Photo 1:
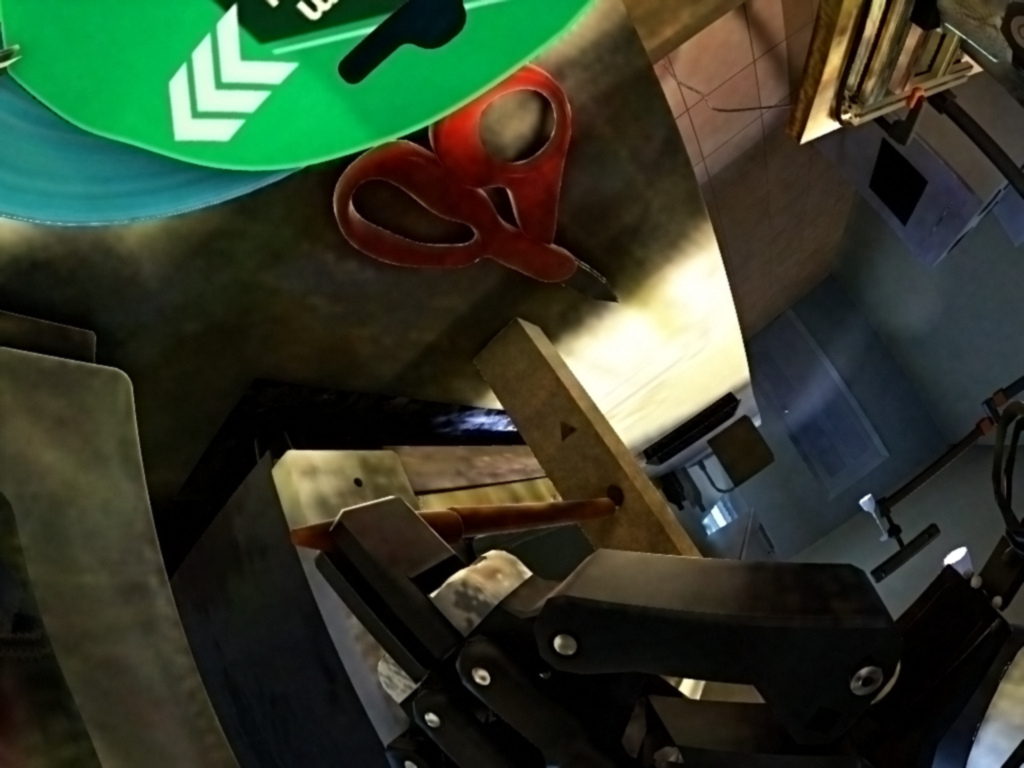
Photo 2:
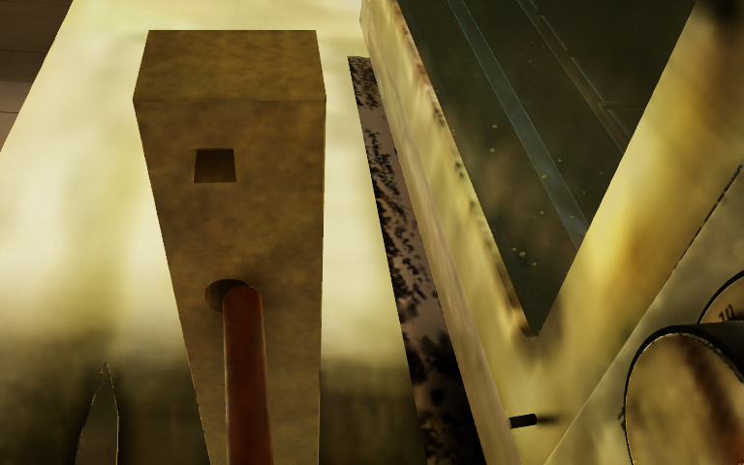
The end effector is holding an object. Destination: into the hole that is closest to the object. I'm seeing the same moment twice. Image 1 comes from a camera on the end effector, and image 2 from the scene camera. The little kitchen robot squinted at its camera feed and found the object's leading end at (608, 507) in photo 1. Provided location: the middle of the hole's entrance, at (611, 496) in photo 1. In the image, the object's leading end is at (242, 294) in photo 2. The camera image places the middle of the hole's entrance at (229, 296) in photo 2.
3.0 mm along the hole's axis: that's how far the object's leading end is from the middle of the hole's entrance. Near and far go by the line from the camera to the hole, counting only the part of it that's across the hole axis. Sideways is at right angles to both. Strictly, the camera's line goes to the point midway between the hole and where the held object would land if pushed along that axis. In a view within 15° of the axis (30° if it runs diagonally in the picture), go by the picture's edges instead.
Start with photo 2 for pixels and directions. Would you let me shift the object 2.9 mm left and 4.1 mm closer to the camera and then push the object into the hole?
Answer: No. That move goes the wrong way. Swing the object's rear end 3 degrees left and 7 degrees closer to the camera, pivoting on its leading end. Move the object 2.9 mm left and 4.1 mm farther from the camera. Then push it straight in.
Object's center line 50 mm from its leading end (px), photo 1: (551, 515)
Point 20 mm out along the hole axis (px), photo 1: (596, 501)
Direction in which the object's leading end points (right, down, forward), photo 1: [0.59, 0.17, 0.79]
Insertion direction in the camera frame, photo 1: [0.51, 0.10, 0.86]
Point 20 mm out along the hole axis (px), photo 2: (227, 367)
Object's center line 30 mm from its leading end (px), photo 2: (248, 417)
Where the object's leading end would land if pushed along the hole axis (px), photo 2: (242, 284)
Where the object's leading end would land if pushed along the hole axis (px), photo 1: (610, 507)
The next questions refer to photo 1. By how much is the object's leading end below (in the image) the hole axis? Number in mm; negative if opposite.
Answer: +4.5
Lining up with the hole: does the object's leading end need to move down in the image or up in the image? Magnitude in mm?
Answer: Up, 4.5 mm
